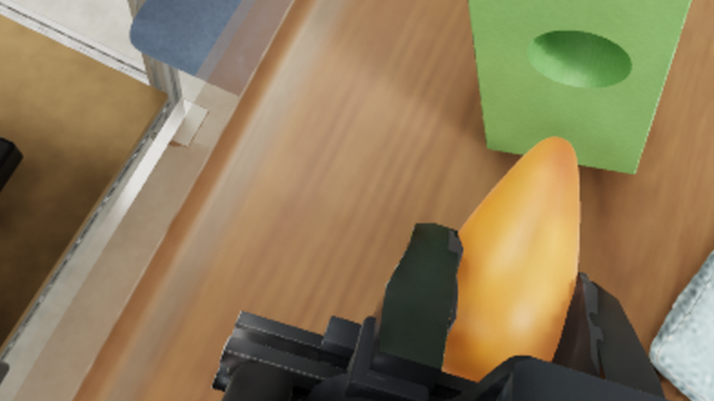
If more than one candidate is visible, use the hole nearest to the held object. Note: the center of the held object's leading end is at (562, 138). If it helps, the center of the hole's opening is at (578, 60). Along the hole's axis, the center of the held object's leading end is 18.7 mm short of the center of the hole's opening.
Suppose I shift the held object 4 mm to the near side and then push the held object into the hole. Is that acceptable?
Not yet. Swing the held object's back end 9.7 degrees right and 11.1 degrees to the near side, pivoting on its leading end. Then make that move, and push it straight in.
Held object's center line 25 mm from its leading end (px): (523, 238)
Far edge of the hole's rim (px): (573, 86)
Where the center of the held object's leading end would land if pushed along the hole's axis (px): (575, 69)
